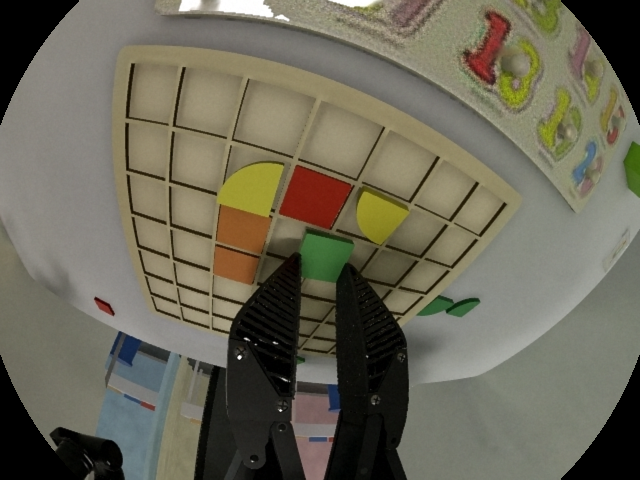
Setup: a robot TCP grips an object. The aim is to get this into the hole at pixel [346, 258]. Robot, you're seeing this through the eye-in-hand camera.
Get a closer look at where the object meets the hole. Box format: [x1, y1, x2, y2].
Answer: [210, 140, 430, 360]
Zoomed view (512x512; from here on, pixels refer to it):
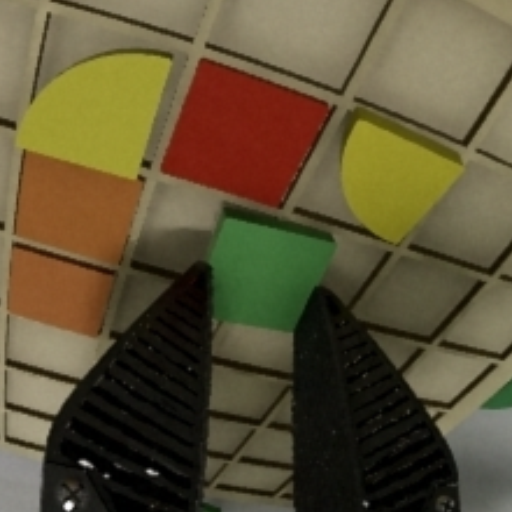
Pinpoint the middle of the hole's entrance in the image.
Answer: (317, 276)
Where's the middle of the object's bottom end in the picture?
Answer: (259, 268)
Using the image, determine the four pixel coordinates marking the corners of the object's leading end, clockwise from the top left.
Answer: (223, 206), (332, 232), (289, 320), (187, 302)
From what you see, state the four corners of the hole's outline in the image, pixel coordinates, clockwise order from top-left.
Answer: (287, 218), (394, 252), (341, 324), (243, 299)
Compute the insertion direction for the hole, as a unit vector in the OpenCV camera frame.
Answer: [0.00, -0.64, 0.77]
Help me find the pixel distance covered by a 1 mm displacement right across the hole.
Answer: 4.0
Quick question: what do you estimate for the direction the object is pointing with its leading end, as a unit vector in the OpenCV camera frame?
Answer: [-0.17, -0.51, 0.84]
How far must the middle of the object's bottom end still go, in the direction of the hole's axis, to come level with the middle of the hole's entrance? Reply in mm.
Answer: 4.6 mm
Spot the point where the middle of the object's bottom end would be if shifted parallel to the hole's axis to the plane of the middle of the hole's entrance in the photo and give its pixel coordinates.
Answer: (259, 254)
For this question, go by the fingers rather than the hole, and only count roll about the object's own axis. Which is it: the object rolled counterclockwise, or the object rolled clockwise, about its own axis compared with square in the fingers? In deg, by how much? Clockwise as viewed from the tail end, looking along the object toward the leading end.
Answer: 0.0°
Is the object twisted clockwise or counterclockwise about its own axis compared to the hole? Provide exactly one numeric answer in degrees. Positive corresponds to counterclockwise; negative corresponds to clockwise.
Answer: 0.2
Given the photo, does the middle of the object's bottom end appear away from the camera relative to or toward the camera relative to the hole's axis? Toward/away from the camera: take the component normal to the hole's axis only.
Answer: Toward
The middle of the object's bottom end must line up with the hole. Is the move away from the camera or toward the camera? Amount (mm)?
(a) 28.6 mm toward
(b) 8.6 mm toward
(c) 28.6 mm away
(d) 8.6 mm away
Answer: d
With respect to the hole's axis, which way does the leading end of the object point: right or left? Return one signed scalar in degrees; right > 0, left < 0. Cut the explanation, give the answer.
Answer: -10.3
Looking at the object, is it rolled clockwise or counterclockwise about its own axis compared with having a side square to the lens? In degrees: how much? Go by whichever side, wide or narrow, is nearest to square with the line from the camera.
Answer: 34.6° clockwise
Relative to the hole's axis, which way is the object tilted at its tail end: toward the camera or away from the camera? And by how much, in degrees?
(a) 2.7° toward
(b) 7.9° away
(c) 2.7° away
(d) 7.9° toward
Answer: d
